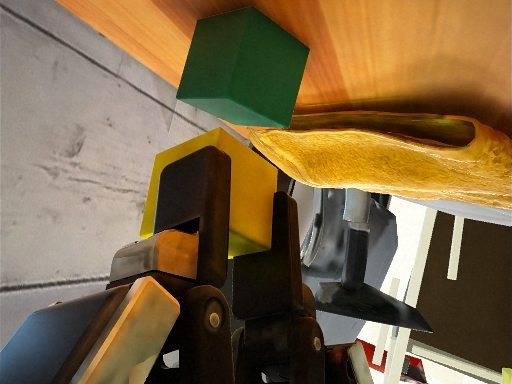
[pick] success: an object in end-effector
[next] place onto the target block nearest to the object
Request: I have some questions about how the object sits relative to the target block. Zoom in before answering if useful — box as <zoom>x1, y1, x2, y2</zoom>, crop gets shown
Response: <zoom>170, 20, 410, 260</zoom>
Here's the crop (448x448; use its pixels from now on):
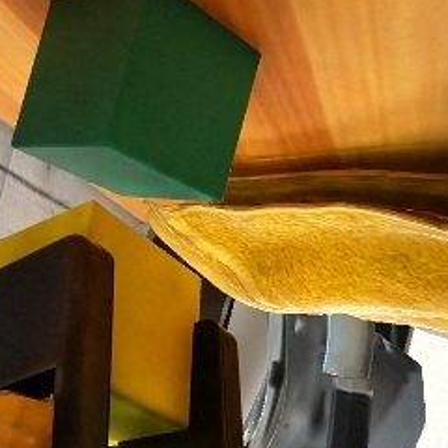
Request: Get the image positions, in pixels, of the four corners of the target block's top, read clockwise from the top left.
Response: (7, 146), (106, 145), (224, 203), (122, 197)
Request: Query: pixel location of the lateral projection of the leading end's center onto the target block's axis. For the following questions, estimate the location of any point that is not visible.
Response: (90, 266)
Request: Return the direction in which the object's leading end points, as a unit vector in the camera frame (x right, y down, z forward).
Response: [0.07, -0.89, 0.45]
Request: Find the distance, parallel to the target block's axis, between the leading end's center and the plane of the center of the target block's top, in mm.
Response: 17.5 mm
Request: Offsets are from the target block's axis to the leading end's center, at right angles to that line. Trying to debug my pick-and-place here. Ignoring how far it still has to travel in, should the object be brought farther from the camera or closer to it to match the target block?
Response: Farther
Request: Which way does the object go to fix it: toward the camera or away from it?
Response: Away from the camera, 4.5 mm.
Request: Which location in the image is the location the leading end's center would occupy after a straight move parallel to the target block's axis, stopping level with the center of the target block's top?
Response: (114, 169)
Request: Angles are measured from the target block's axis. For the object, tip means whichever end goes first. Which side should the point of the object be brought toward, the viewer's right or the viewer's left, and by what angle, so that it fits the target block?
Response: The viewer's right, 6.9°
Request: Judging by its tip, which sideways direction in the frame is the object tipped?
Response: Left
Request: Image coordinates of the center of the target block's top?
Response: (115, 175)
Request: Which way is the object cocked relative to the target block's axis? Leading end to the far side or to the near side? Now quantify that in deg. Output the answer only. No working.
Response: Far side, 25.7°
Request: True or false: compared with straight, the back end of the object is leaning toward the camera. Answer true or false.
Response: true
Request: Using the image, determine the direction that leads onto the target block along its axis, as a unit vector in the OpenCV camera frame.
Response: [0.26, -0.97, 0.04]
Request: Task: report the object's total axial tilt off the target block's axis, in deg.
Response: 26.5°
